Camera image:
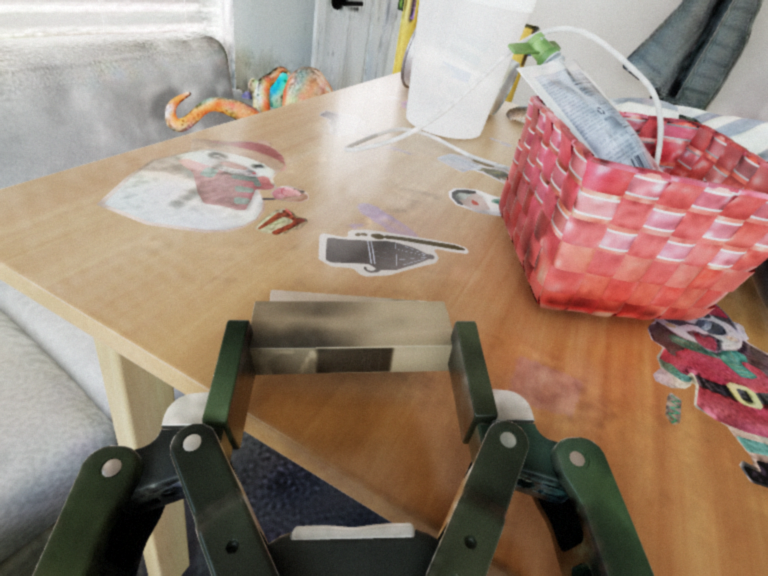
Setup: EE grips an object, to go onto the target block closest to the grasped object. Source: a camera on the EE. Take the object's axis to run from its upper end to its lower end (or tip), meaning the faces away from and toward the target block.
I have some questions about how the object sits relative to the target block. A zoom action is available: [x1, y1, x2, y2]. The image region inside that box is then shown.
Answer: [110, 90, 560, 540]
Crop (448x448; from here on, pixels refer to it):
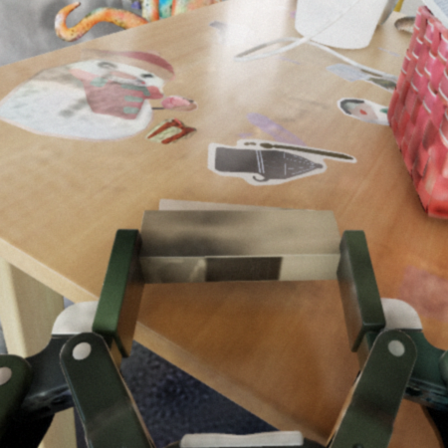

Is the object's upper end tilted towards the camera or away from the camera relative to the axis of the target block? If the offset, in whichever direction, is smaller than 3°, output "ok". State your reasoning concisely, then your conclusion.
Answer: If it were straight, the object would be seen about 43° from end-on
It's seen about 42° from end-on
Its upper end leans 43 - 42 = 1° towards the camera, so its lower end points away from the camera
Final answer: ok

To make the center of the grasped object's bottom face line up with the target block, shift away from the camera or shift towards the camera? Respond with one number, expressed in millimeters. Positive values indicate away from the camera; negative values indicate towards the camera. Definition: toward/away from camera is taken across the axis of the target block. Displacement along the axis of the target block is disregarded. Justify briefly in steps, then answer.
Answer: Lower end at x=241, y=257, target block at x=241, y=221
Gap along the axis ≈ 6.2 mm
Pushed straight on, it lands at x=239, y=268
Its miss has a component of 46.6 px towards the camera
Scale that way ≈ 1.65 px/mm
Offset = 46.6 / 1.65 = 28.2 mm
Final answer: +28.2

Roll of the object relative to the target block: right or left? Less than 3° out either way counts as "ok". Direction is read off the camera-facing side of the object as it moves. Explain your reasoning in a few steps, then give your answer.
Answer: Across its lower end, its midline runs from x=143, y=259 to x=332, y=256
Matched to the target block, that would run from x=143, y=258 to x=332, y=257
So it's rolled about 1° right
Final answer: ok

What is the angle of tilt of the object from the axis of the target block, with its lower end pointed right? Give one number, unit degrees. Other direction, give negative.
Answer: +5

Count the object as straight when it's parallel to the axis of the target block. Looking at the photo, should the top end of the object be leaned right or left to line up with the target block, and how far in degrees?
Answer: Right, 5°
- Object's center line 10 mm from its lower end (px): x=242, y=240
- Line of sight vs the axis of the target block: 48°
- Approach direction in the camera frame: [-0.18, 0.77, 0.61]
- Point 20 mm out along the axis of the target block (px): x=247, y=187
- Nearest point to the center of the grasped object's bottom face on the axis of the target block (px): x=243, y=211
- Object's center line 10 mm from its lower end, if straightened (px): x=244, y=240
